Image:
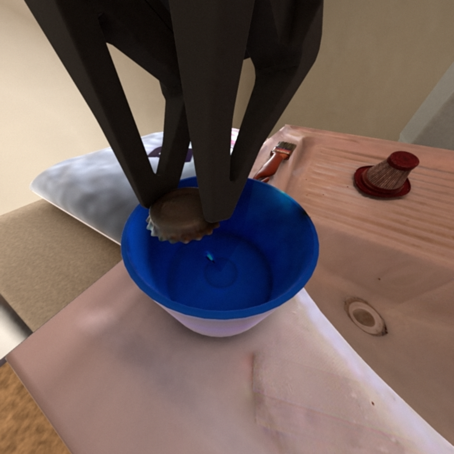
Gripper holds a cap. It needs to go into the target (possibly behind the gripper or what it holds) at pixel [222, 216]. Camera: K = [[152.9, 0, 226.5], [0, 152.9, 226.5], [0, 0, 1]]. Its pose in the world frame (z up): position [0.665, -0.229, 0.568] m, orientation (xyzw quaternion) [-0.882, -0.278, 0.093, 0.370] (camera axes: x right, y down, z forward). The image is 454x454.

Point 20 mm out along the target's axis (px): (224, 182)

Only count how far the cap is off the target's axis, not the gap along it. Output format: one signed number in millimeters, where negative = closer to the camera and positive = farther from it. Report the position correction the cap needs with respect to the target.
6.5

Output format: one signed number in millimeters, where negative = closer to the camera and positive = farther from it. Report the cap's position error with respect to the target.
-6.5

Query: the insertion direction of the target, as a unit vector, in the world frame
[0.00, 0.00, -1.00]
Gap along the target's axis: 8.6 mm

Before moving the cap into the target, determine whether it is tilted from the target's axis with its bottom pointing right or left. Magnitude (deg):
3 degrees right

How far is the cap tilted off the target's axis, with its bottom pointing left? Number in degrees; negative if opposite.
-3
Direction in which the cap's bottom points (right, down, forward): [0.01, 0.70, 0.71]
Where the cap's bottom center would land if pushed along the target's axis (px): (189, 227)
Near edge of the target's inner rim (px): (240, 309)

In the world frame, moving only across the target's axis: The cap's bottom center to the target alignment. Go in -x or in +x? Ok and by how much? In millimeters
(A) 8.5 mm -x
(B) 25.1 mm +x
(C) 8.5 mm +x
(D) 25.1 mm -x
C
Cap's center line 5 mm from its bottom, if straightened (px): (184, 205)

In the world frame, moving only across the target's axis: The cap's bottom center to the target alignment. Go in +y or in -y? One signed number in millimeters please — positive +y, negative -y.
16.4

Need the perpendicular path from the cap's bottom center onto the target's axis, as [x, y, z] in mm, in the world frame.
[8.5, 16.4, 0.0]
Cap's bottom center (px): (186, 214)

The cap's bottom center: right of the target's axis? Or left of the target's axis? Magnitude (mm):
17.3 mm left

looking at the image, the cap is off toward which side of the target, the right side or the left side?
the left side
